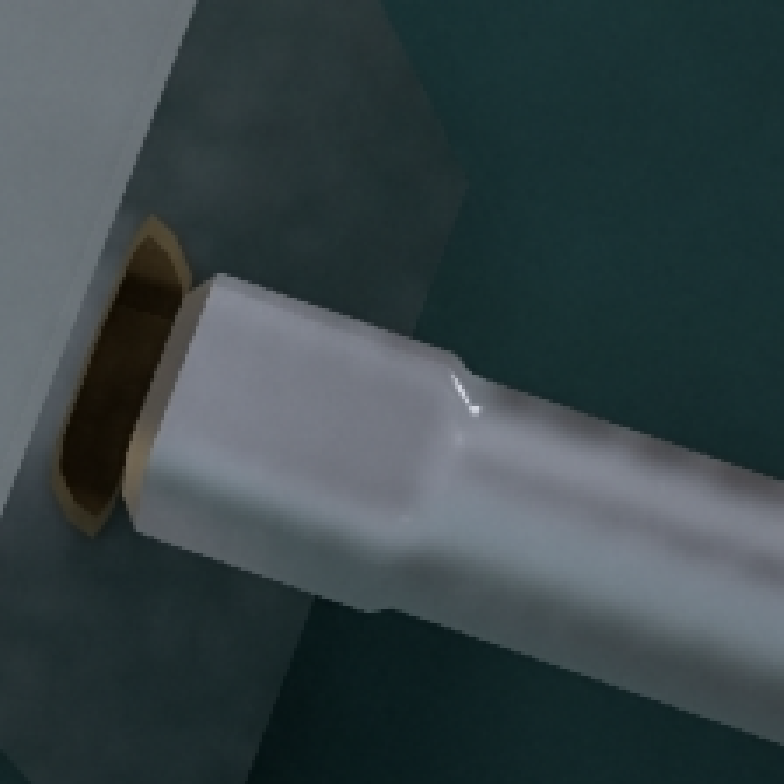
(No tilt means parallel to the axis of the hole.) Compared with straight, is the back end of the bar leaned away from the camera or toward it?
Away from the camera

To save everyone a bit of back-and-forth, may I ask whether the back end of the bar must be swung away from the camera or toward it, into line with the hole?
Toward

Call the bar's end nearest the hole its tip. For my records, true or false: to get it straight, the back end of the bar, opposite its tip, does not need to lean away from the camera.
True
